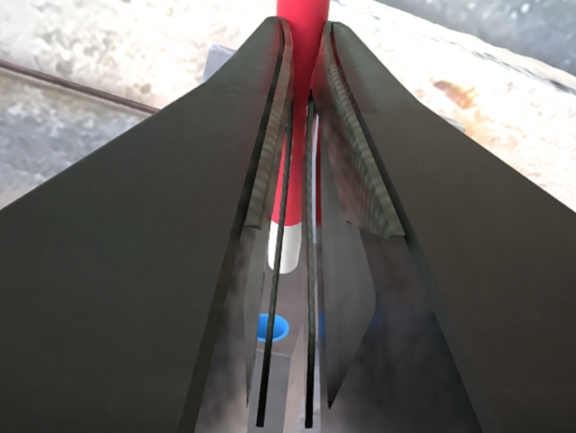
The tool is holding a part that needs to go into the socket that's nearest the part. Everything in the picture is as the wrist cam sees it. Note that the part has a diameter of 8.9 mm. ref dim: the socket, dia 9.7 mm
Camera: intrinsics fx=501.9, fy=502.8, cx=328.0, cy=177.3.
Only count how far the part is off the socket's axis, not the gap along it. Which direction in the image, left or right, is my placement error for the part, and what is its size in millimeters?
Right, 3 mm

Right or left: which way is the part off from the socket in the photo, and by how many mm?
Right, 3 mm

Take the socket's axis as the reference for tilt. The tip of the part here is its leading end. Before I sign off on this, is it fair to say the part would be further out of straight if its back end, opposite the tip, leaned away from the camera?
No

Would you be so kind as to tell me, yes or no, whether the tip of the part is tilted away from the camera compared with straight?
Yes

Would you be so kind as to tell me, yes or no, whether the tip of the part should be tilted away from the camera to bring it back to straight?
No

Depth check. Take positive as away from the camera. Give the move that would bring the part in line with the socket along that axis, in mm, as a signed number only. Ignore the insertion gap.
-3

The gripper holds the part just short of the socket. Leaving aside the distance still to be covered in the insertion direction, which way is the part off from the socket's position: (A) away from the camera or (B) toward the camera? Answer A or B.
A

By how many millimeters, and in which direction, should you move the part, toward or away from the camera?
3 mm toward the camera
